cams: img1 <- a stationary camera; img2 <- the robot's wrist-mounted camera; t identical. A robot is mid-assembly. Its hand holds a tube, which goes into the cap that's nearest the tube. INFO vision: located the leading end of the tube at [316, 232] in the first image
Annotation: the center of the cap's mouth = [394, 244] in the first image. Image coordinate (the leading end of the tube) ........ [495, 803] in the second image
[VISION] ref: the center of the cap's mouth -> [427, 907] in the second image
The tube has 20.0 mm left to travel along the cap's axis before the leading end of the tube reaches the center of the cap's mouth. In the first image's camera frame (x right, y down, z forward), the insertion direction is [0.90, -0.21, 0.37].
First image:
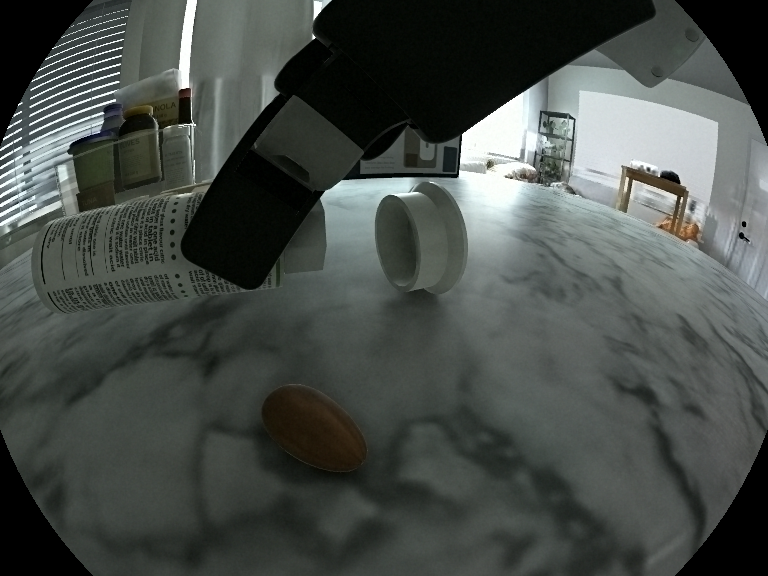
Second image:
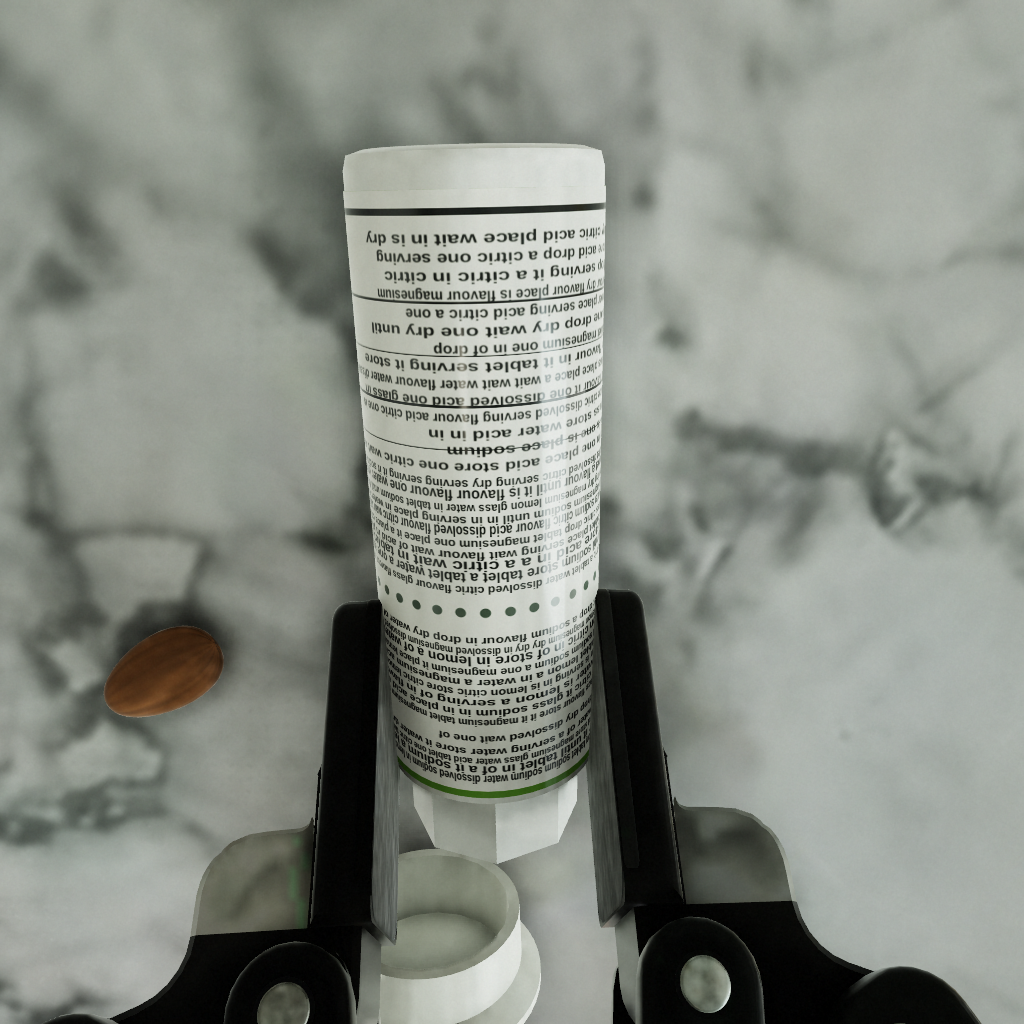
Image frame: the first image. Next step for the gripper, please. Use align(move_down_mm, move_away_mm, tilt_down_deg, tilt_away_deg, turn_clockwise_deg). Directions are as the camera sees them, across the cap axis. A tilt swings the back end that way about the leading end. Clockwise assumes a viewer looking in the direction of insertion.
align(6.9, -9.2, 6, 3, 0)
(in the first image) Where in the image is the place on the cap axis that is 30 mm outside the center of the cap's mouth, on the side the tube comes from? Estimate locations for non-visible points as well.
[290, 262]
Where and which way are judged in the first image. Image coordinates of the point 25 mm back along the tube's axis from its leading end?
[232, 239]
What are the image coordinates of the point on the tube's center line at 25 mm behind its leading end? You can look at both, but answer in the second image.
[490, 655]
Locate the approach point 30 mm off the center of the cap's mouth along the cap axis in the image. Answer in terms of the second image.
[419, 733]
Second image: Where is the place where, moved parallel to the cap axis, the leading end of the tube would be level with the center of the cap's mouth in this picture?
[498, 919]
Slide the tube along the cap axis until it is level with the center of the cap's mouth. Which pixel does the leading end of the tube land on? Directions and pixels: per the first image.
[378, 223]
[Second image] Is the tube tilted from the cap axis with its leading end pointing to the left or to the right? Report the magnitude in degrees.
1° right
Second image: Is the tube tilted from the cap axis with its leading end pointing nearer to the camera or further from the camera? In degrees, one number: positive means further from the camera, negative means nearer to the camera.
7
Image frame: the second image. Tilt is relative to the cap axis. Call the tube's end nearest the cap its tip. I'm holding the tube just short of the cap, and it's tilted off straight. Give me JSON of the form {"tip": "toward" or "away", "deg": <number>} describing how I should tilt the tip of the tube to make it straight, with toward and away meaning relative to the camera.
{"tip": "toward", "deg": 7}
